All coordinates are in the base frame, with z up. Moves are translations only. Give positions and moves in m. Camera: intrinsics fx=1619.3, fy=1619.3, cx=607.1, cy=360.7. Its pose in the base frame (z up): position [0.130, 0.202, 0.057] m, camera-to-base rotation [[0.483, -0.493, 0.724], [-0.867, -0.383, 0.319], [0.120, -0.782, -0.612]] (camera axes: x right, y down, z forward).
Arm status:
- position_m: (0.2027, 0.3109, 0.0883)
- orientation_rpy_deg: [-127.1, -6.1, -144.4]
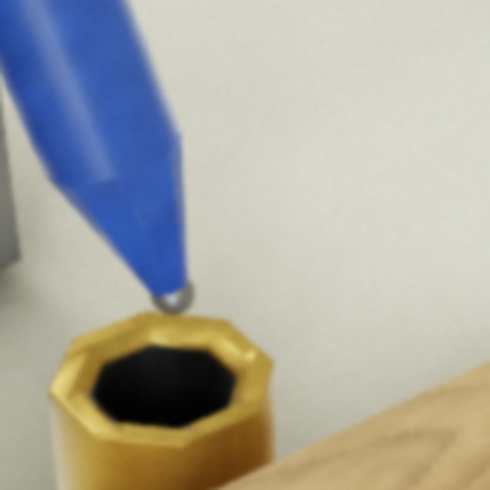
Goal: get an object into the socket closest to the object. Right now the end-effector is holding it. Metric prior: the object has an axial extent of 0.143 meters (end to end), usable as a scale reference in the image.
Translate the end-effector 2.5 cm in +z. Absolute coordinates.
(0.2027, 0.3109, 0.1133)
